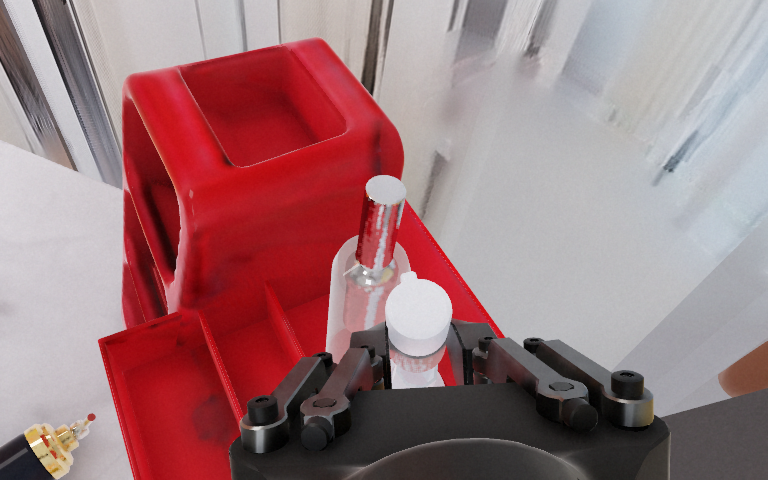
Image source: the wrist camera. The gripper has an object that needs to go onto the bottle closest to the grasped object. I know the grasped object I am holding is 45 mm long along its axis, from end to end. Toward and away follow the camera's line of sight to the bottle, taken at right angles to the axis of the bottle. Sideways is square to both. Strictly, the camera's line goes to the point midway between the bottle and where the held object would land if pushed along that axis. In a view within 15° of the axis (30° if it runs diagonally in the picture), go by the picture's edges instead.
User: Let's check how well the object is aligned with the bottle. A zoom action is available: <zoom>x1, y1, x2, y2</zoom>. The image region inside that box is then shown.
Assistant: <zoom>330, 200, 510, 380</zoom>
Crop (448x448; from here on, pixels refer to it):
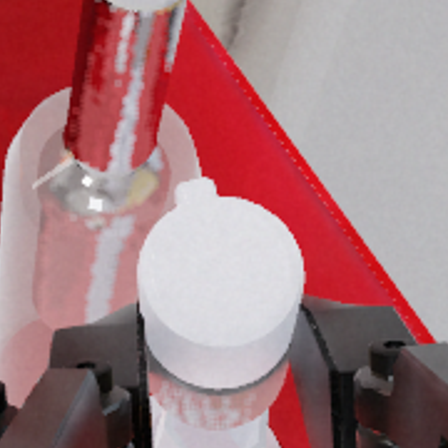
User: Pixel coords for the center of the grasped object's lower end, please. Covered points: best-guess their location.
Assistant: (214, 359)
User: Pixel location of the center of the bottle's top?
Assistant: (216, 418)
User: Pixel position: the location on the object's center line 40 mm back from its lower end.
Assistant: (220, 280)
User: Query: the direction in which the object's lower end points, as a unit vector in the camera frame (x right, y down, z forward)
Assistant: [0.03, 0.46, 0.89]
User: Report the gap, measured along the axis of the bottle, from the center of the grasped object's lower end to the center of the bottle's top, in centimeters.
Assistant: 2.12 cm
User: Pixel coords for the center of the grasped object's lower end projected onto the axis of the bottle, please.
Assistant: (237, 364)
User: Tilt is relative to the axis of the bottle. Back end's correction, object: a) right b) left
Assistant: a
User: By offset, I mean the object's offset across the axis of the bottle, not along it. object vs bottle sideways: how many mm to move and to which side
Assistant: 4.0 mm, right
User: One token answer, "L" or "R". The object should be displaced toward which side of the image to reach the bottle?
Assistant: R
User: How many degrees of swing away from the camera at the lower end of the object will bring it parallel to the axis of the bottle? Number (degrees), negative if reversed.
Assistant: -13
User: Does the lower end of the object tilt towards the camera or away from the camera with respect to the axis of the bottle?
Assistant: away
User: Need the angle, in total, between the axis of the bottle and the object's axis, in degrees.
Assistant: 14°
